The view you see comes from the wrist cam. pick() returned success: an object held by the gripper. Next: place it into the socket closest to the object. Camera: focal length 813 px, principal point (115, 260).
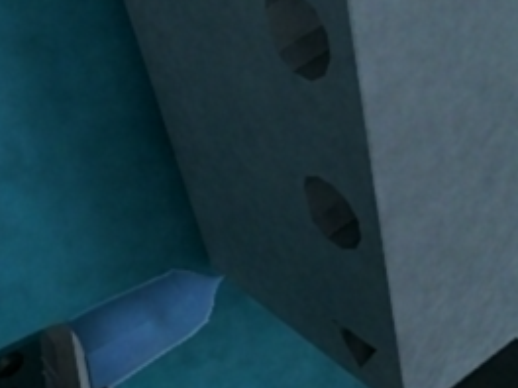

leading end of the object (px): (224, 275)
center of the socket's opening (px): (330, 213)
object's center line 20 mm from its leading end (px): (144, 322)
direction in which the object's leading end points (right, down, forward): [0.86, -0.50, 0.02]
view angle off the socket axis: 64°
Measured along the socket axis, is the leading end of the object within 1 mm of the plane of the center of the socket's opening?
no
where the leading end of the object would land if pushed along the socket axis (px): (317, 212)
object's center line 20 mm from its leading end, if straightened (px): (149, 326)
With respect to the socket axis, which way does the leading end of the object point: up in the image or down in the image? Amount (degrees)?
4° down
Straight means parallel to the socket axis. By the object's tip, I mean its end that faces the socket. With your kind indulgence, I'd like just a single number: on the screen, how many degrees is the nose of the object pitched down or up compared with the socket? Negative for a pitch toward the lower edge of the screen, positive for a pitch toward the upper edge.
-4°
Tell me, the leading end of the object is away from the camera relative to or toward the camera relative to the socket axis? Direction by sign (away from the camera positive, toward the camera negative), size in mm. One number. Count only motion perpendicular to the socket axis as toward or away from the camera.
4.4
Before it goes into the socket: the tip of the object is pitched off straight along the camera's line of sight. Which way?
Toward the lens
